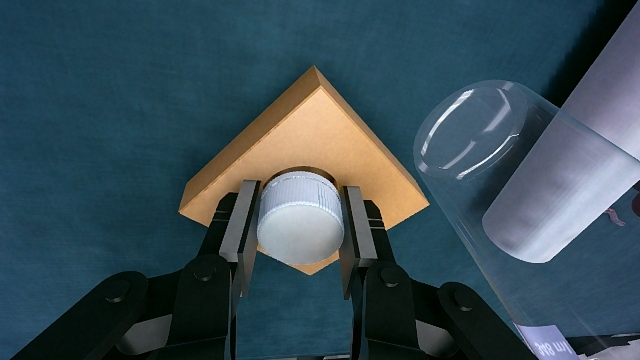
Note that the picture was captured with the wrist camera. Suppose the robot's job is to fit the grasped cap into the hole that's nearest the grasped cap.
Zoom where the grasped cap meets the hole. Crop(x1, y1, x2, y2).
crop(230, 110, 400, 280)
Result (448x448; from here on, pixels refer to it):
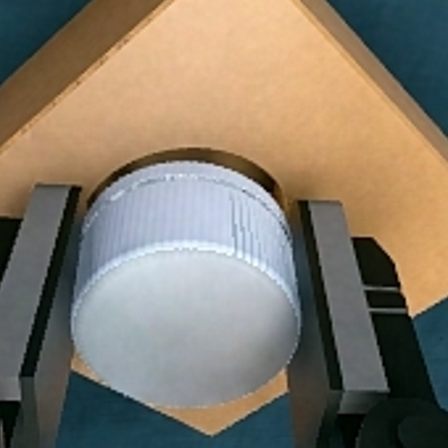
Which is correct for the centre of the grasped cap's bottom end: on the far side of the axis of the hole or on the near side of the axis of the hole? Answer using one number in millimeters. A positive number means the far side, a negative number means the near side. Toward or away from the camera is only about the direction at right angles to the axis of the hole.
-2.3
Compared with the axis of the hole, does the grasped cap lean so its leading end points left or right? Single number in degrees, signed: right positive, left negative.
+6.3
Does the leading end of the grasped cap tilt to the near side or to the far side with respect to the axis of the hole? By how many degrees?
Far side, 7.7°
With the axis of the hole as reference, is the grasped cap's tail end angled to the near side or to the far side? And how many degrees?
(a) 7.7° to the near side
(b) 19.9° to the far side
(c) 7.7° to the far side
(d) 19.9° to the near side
a
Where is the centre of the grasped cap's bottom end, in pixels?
[186, 248]
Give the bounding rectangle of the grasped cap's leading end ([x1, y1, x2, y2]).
[80, 160, 290, 323]
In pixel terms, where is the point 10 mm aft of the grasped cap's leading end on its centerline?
[184, 292]
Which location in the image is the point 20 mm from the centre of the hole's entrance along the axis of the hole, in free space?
[199, 328]
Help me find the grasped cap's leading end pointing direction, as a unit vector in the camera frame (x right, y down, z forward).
[-0.03, -0.56, 0.83]
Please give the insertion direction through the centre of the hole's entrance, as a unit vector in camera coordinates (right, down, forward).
[-0.15, -0.66, 0.74]
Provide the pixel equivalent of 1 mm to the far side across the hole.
4.4
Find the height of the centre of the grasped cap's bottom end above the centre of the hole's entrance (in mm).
6.3 mm
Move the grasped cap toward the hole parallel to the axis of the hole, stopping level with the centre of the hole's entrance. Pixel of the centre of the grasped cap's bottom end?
[182, 219]
